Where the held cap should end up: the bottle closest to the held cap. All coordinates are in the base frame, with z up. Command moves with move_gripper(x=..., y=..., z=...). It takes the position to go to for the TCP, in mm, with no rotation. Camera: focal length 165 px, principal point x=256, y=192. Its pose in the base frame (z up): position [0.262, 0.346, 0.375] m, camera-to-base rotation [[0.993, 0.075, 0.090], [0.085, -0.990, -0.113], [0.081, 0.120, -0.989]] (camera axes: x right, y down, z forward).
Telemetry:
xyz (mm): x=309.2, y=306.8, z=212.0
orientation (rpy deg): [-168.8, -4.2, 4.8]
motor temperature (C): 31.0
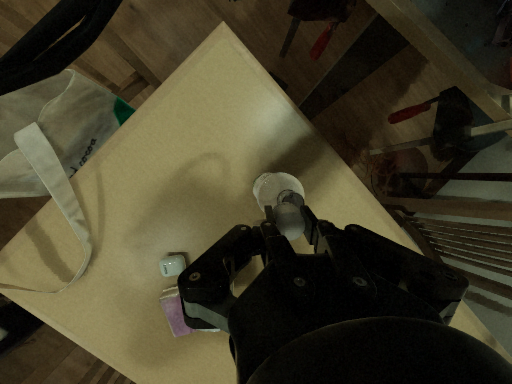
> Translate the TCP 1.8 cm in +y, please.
move_gripper(x=309.2, y=324.8, z=212.0)
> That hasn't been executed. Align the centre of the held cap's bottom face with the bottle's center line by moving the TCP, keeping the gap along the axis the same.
move_gripper(x=318.1, y=320.2, z=212.0)
